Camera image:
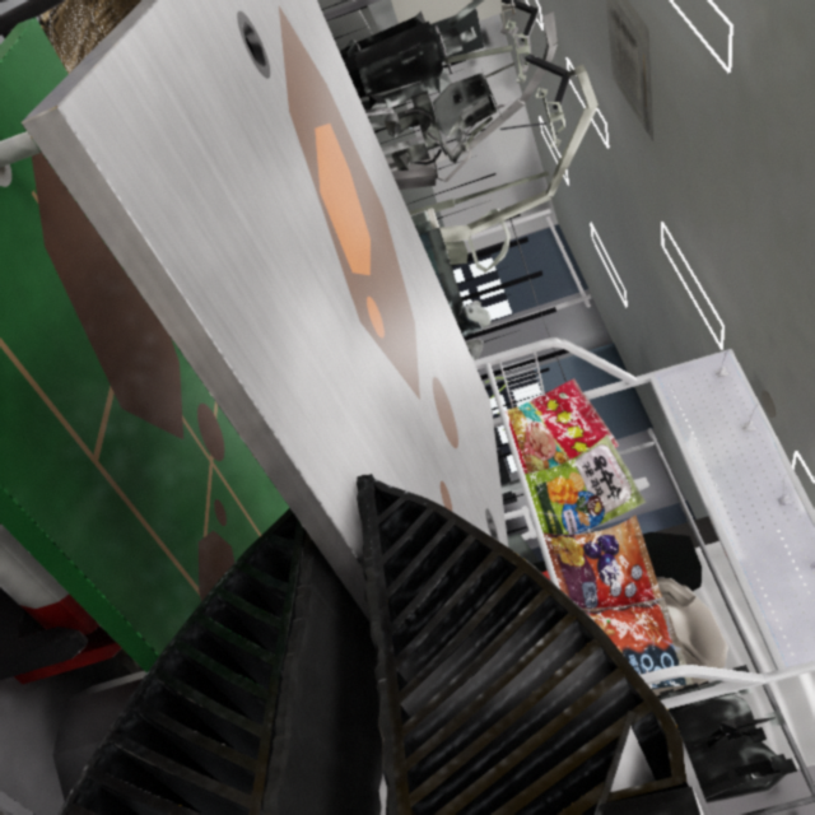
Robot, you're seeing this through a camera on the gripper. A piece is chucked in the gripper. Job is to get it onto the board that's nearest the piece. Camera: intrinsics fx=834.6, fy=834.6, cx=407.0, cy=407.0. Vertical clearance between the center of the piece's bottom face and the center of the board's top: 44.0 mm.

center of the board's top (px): [169, 417]
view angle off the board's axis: 68.9°
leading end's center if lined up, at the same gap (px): [381, 348]
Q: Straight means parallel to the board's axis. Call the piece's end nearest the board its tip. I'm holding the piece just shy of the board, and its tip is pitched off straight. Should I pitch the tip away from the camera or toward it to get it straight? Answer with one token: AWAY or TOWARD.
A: TOWARD
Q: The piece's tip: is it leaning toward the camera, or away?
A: away
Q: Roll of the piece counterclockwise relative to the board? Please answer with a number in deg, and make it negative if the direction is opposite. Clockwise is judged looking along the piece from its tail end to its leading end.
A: -3.2
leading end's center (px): [380, 344]
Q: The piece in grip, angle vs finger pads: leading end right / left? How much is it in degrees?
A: left, 88.3°
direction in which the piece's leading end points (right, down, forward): [-0.93, 0.29, 0.24]
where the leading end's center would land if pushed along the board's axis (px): [168, 413]
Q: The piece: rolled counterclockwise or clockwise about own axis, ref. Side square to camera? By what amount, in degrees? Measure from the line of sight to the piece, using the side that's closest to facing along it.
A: counterclockwise, 32.1°
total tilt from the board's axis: 7.9°
